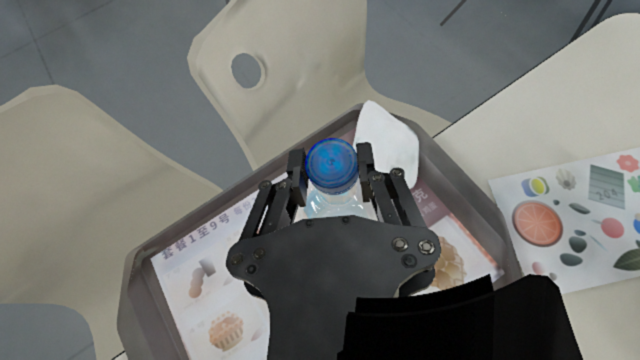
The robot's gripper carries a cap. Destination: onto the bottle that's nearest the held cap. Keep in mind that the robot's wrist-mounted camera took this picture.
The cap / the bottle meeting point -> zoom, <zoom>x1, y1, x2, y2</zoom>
<zoom>280, 120, 380, 220</zoom>
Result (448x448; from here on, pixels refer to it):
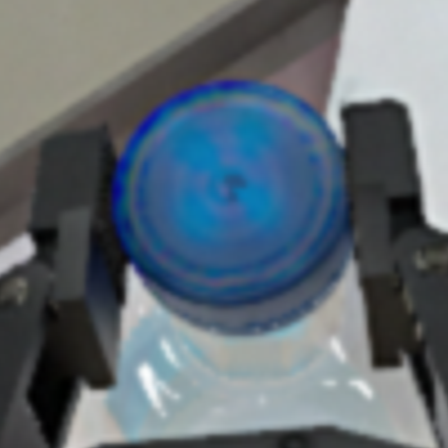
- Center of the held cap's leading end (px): [243, 228]
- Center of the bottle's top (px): [254, 261]
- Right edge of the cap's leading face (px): [356, 217]
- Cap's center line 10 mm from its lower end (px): [234, 204]
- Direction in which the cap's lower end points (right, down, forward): [0.16, 0.29, 0.95]
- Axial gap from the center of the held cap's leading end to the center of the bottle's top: 3.7 mm
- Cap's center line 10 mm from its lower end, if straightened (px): [240, 200]
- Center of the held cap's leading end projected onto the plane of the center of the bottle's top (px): [243, 237]

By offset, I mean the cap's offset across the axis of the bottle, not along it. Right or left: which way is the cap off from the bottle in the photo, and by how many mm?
Left, 1.2 mm

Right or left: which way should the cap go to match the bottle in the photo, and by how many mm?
Right, 1.2 mm

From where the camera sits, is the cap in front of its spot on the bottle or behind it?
behind

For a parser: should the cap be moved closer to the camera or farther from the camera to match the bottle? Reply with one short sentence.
It should be moved closer to the camera.

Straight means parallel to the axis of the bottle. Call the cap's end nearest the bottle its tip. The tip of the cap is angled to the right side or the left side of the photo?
It is angled to the right side.

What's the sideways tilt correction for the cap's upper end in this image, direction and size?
Right, 4.9°

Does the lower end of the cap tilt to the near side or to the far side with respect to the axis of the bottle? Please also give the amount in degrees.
2.7° to the far side

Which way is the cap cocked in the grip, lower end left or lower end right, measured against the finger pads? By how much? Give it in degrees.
0.1° left
